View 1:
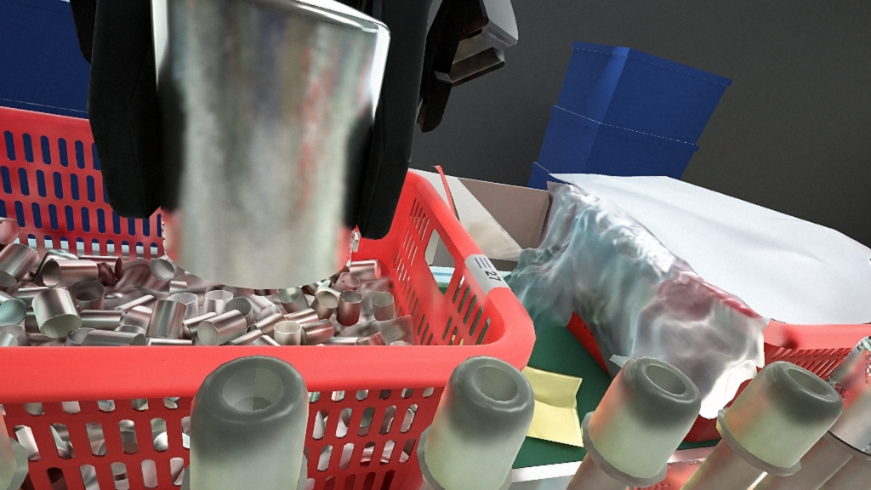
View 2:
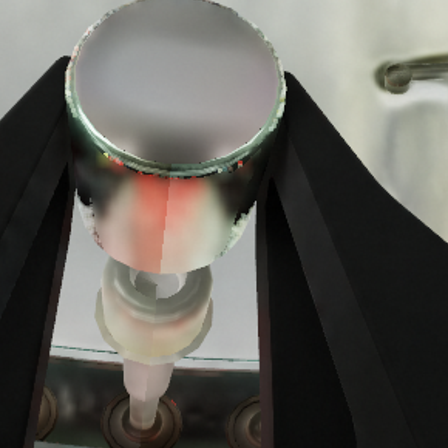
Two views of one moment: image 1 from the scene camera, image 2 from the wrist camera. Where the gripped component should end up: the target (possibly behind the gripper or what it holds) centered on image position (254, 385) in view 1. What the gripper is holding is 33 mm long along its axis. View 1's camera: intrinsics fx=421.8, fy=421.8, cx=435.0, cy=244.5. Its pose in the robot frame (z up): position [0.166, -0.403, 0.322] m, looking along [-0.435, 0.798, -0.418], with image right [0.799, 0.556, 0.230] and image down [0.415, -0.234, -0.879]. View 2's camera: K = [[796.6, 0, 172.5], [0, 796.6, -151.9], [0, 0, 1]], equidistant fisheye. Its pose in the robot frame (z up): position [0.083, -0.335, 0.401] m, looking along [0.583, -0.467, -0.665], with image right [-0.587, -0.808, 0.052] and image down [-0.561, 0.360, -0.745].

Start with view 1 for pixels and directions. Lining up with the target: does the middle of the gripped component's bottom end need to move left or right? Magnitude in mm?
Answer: Left, 0.2 mm

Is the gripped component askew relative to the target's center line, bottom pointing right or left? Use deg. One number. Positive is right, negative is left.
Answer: -0.2

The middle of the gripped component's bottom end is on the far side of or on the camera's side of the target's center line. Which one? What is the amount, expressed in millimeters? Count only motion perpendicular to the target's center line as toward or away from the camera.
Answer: Camera's side, 2.2 mm

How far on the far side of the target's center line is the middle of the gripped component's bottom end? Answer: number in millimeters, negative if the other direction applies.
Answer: -2.2

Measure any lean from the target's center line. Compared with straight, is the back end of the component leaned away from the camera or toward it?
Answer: Toward the camera

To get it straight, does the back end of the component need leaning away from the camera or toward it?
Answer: Away from the camera
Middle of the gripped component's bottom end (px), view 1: (265, 239)
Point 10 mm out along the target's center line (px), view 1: (256, 342)
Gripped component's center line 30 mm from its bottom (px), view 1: (281, 15)
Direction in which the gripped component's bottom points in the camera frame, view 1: [-0.24, 0.86, 0.44]
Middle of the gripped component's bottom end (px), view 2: (165, 193)
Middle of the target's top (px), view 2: (158, 271)
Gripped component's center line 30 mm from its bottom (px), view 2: (175, 85)
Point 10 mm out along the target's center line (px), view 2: (160, 254)
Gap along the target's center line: 31.5 mm
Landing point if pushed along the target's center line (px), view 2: (157, 260)
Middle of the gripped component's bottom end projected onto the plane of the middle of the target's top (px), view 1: (254, 394)
